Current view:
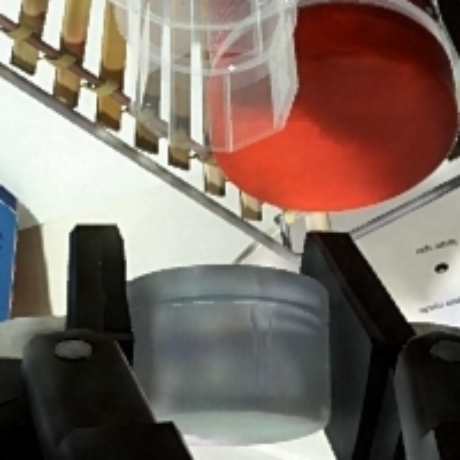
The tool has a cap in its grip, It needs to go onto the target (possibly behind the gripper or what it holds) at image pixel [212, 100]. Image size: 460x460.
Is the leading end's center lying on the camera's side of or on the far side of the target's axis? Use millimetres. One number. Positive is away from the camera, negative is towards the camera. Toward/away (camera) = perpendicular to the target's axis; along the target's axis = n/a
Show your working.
Leading end at (220, 298), target at (212, 100)
Gap along the axis ≈ 31.3 mm
Pushed straight on, it lands at (216, 130)
Its miss has a component of 29.3 px away from the camera
Scale that way ≈ 4.13 px/mm
Offset = 29.3 / 4.13 = 7.1 mm
So: 7.1
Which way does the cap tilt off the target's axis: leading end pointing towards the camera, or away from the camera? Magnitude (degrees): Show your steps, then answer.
Leading end at (220, 298)
10 mm back along its center line: (221, 366)
If it were straight, that would be at (221, 359)
The difference has a component of 8.0 px away from the camera
At about 3.33 px/mm, that's 8.0 / 3.33 = 2.4 mm
Its tail end leans asin(2.4 / 10) = 14° that way, so its leading end points towards the camera
So: 14° towards
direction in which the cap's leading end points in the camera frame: [0.05, -0.90, 0.43]
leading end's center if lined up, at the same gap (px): (217, 271)
